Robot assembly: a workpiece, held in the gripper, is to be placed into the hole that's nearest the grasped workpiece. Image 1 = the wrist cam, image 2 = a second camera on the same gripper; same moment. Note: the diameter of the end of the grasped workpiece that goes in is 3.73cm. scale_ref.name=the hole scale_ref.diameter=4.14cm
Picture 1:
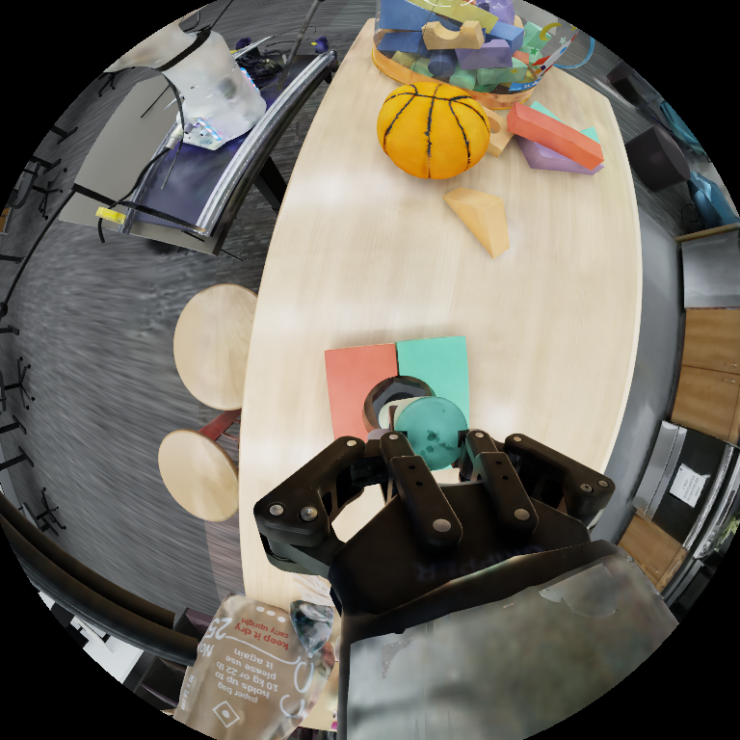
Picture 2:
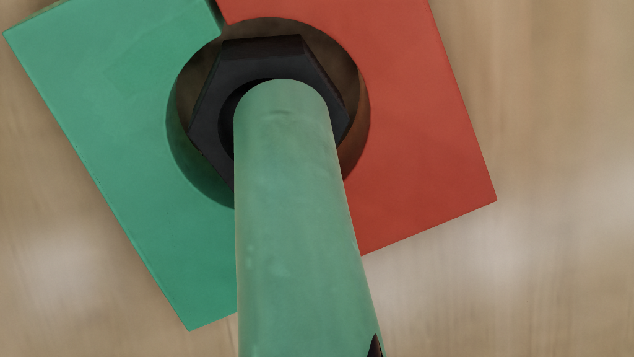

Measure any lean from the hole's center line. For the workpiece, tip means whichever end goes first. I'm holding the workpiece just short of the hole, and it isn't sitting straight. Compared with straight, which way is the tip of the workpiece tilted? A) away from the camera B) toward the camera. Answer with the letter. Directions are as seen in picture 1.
A
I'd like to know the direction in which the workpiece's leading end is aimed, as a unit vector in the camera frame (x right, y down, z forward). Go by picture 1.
[-0.02, 0.12, 0.99]
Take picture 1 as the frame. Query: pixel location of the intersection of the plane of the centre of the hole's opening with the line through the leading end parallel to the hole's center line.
[395, 415]
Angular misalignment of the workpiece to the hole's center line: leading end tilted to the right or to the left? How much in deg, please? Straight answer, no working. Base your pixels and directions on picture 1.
Left, 6°
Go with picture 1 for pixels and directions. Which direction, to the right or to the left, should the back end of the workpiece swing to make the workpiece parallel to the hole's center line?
Left
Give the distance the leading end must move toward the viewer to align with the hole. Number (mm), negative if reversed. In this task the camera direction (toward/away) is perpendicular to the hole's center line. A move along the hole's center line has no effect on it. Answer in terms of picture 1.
2.9
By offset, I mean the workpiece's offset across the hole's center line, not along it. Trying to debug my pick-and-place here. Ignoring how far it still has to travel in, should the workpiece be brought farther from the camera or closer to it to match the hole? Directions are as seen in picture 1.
Closer
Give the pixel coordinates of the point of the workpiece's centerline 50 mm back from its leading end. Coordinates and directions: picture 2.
[291, 199]
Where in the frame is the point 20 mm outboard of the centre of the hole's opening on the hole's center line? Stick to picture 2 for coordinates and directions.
[269, 145]
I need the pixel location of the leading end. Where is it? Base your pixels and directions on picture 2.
[281, 119]
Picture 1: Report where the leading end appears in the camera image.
[396, 418]
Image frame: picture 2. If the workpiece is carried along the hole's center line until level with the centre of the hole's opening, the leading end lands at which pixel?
[280, 110]
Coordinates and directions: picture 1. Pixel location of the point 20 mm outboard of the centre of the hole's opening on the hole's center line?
[404, 416]
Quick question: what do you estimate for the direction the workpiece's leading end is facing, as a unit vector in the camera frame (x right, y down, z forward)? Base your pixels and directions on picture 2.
[-0.10, -0.61, 0.79]
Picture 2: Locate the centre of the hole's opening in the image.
[268, 127]
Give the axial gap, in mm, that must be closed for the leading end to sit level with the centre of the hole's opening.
10.5 mm
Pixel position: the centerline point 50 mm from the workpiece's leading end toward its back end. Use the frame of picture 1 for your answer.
[403, 421]
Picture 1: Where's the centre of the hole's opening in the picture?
[402, 411]
